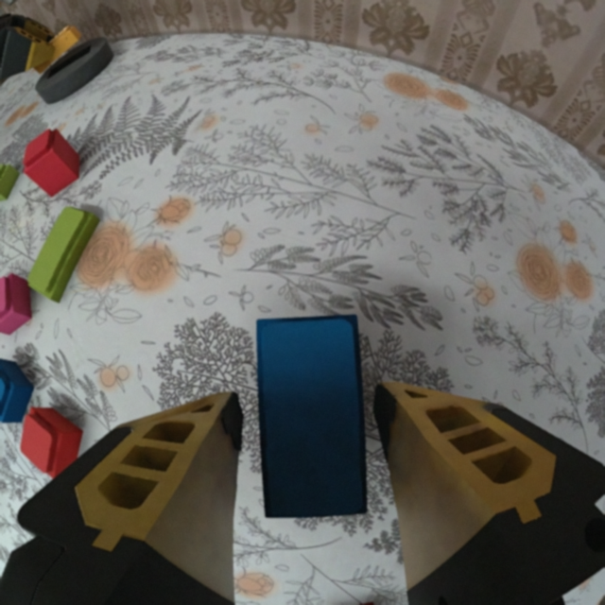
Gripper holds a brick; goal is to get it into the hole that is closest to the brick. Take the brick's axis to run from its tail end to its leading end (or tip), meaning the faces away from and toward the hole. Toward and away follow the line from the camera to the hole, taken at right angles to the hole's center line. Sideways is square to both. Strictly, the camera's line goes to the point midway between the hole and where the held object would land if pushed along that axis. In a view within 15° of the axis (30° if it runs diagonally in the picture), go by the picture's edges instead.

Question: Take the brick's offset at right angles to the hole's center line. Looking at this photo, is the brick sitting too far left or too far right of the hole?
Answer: It's sitting too far left.
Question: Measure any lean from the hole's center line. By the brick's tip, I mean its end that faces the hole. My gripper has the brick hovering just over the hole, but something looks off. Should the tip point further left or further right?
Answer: Further left.
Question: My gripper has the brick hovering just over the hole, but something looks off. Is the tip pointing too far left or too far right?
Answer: Too far right.
